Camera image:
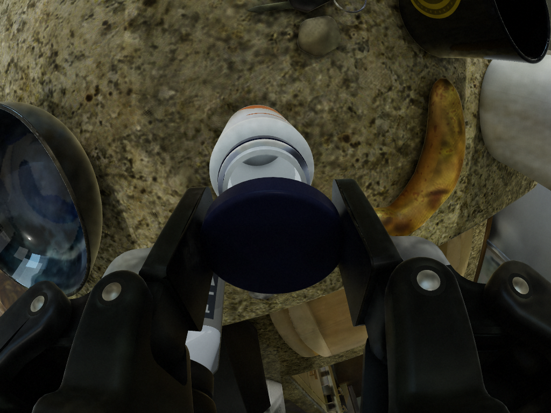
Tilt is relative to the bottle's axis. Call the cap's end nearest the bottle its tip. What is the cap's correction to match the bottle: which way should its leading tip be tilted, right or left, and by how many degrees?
Left, 7 degrees

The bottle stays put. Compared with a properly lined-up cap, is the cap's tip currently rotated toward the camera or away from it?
The tip is rotated 8° toward the camera.

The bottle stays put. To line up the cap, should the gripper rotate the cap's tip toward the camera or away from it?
Rotate the tip 8° away from the camera.

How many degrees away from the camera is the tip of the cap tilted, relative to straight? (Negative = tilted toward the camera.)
-8°
